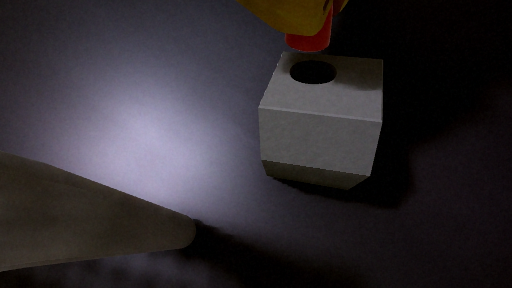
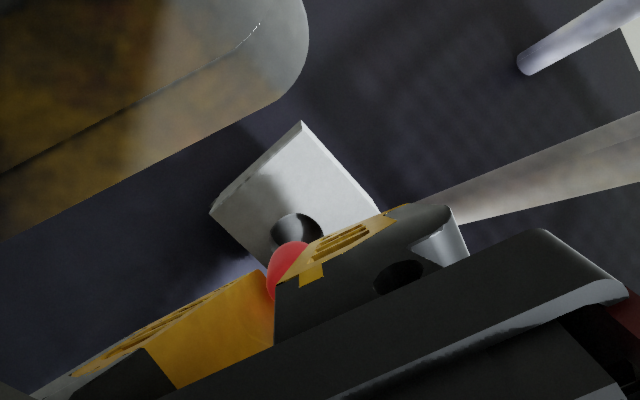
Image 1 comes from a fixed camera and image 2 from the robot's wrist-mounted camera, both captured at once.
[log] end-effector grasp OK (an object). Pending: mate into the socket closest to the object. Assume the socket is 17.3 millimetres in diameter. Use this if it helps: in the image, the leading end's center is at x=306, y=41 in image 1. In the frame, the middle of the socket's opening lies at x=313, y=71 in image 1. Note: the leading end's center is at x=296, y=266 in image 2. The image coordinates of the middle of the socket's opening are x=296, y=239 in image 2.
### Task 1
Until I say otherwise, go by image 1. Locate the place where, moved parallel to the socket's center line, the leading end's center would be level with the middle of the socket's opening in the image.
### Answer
x=305, y=66
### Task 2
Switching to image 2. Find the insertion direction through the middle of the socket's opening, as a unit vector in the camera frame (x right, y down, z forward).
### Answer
[-0.06, -0.29, 0.96]
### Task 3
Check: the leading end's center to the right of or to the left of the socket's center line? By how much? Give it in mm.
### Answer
left, 0.1 mm
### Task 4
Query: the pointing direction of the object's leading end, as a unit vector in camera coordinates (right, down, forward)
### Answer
[-0.01, -0.23, 0.97]
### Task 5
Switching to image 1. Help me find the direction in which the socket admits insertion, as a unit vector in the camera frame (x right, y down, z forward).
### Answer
[0.05, 0.75, 0.66]
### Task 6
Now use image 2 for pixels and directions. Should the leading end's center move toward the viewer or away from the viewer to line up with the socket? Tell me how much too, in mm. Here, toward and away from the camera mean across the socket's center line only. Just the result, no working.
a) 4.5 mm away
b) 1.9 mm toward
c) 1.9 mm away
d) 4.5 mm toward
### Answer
d
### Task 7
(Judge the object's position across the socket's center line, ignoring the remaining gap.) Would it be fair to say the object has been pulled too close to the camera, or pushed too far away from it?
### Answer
pushed
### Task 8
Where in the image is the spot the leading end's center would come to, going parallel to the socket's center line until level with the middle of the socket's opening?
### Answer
x=296, y=252
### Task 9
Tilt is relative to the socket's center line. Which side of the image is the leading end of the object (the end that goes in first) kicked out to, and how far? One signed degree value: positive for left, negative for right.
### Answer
-3.0°
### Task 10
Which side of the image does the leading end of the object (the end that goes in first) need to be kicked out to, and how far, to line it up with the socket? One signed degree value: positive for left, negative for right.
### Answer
3.0°
